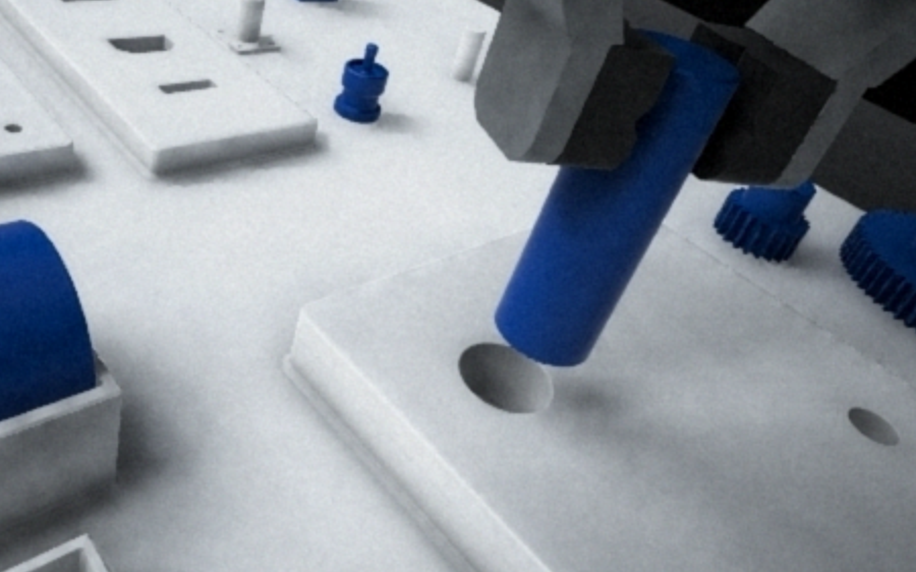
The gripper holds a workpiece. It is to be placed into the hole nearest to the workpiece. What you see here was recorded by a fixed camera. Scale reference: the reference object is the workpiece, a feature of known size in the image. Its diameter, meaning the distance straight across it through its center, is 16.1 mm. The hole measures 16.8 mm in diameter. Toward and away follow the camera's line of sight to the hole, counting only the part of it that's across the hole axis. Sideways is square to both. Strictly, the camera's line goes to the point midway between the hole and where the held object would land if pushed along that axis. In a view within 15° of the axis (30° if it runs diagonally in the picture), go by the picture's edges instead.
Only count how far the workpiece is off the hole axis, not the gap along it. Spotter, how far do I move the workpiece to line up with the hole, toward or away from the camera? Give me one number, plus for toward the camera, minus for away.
-3 mm
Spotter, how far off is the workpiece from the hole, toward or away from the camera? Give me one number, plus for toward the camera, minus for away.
+3 mm
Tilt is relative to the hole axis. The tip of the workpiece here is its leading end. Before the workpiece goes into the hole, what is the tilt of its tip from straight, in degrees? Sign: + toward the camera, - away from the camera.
+2°
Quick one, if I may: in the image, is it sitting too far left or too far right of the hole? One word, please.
right
